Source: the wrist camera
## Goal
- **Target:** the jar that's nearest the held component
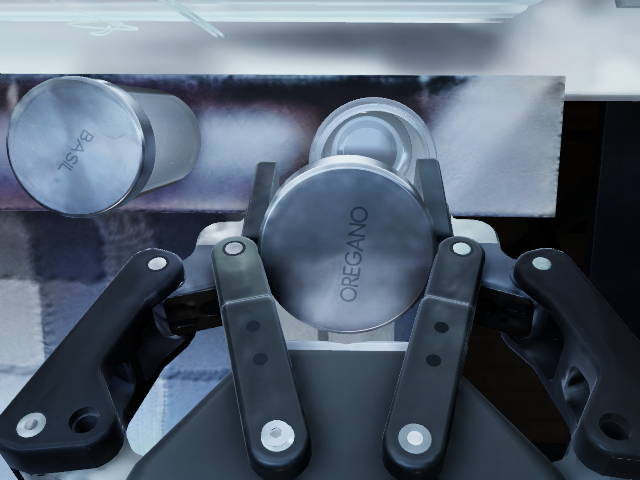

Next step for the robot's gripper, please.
Swing the held component's tail end 5° toward the top of the picture, pivoting on its leading end. Shift the held component 8 mm to the right and 16 mm toward the top of the picture. Then guide it straight on.

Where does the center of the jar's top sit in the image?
(374, 166)

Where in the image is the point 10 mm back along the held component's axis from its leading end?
(347, 248)

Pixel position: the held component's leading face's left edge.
(263, 237)

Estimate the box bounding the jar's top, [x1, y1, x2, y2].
[312, 102, 436, 227]

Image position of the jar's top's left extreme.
(312, 166)

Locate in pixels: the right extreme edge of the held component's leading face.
(430, 238)

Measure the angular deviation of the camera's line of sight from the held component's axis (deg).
16

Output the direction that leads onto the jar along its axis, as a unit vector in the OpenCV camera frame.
[0.04, -0.19, 0.98]

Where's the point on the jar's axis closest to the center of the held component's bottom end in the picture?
(379, 176)

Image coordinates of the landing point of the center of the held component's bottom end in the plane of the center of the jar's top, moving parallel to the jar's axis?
(346, 217)
